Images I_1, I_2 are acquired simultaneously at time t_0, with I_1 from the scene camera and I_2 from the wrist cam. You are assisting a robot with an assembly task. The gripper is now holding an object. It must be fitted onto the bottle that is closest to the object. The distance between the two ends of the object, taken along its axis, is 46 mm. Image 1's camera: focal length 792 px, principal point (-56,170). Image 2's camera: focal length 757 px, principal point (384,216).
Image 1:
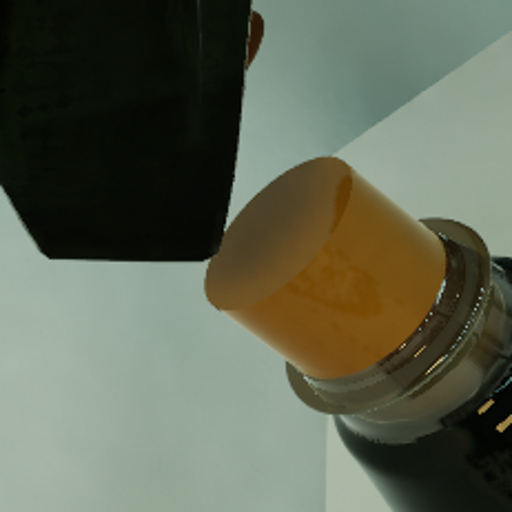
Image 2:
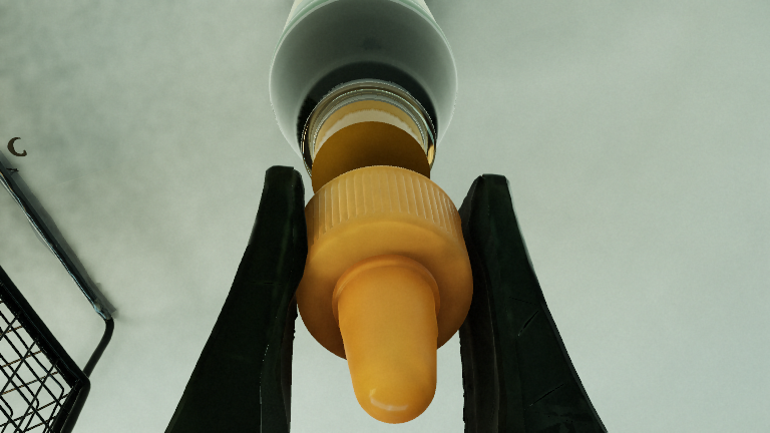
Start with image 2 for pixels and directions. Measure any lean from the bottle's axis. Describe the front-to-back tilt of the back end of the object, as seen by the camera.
Leaning away from the camera
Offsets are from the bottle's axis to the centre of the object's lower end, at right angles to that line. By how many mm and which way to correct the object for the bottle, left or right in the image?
1 mm left
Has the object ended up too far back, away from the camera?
Yes
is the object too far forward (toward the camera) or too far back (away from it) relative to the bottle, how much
too far back, 4 mm
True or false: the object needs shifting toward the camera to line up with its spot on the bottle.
True
